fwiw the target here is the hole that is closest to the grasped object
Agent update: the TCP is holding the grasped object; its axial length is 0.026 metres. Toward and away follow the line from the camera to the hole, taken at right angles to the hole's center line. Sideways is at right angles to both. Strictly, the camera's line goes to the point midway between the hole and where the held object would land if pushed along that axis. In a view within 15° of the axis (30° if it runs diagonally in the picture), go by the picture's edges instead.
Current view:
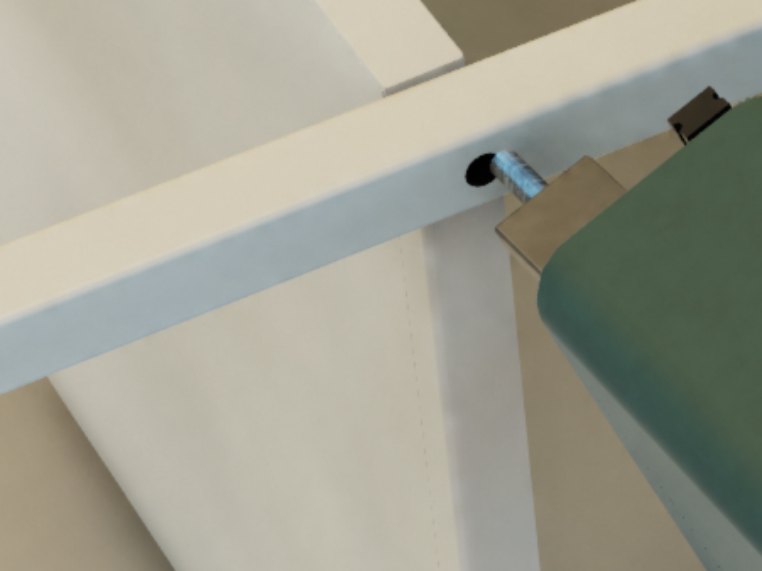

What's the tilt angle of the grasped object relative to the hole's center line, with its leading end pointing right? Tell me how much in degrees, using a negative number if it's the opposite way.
-4.8
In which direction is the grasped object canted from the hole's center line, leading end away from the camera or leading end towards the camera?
away
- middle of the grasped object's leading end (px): (502, 161)
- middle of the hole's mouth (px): (484, 169)
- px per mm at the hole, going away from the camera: 4.4
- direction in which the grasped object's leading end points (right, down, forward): [-0.51, -0.47, 0.72]
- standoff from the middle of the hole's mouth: 0.6 mm
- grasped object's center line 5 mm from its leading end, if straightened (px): (517, 180)
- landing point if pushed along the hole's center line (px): (500, 159)
